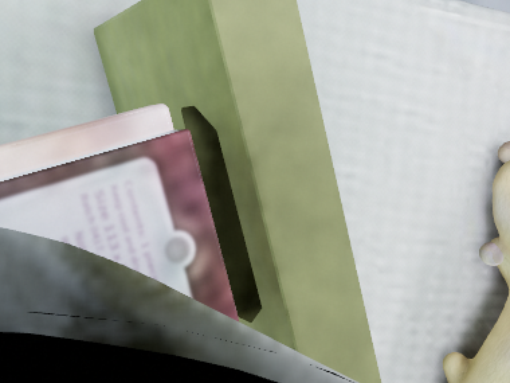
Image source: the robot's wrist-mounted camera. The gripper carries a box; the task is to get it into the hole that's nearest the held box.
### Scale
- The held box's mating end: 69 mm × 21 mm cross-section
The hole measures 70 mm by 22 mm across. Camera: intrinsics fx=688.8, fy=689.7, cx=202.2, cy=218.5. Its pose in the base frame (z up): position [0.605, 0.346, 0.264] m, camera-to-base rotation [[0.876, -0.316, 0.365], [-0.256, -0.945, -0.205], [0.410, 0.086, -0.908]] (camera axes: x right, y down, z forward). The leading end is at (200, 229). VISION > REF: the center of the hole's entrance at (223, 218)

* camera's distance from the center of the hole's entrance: 21.0 cm
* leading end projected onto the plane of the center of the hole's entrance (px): (255, 209)
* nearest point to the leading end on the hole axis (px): (173, 236)
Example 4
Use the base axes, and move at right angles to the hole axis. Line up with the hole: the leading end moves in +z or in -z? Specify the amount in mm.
22.6 mm -z
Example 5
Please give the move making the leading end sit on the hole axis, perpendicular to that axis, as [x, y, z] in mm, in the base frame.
[0.0, -4.5, -22.6]
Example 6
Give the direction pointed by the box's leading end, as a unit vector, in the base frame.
[1.00, -0.01, -0.01]
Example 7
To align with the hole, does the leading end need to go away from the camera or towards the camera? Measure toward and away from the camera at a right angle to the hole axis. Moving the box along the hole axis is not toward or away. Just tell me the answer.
away
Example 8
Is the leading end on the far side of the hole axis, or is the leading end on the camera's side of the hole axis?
camera's side
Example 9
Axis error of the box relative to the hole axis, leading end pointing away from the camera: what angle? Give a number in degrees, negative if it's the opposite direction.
1
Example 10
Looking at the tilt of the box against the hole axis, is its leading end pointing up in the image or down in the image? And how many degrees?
0 deg
